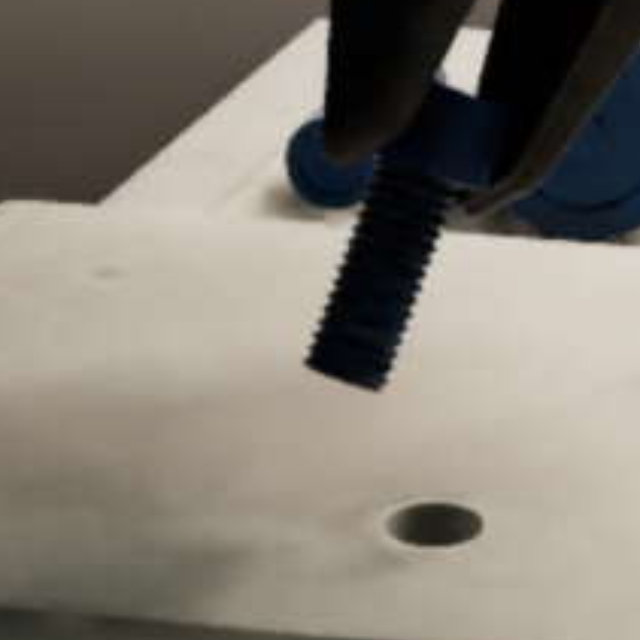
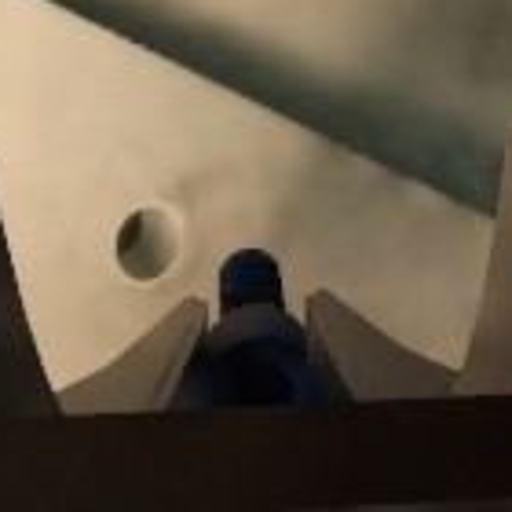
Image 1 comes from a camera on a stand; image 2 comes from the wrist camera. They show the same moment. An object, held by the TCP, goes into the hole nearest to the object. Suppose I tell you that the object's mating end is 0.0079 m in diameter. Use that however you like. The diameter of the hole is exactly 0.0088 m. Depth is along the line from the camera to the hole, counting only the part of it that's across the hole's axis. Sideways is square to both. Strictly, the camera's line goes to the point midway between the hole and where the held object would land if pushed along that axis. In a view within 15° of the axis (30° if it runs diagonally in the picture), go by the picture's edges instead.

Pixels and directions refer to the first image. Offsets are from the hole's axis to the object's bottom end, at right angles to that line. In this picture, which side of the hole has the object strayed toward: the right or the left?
It has strayed toward the left.

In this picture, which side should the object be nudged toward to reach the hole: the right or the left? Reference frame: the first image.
It should be nudged toward the right.

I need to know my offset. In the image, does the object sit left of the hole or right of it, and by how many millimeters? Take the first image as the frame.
Left of it, 8.2 mm

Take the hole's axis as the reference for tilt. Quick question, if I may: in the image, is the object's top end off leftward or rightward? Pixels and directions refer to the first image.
It is off 20° rightward.

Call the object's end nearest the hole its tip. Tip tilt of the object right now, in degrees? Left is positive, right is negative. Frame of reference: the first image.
+20°

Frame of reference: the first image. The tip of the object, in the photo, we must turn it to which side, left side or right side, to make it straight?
right

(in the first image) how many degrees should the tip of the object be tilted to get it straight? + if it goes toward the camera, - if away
-16°

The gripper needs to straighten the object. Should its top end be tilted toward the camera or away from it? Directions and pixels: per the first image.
toward

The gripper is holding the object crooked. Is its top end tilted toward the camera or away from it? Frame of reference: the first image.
away
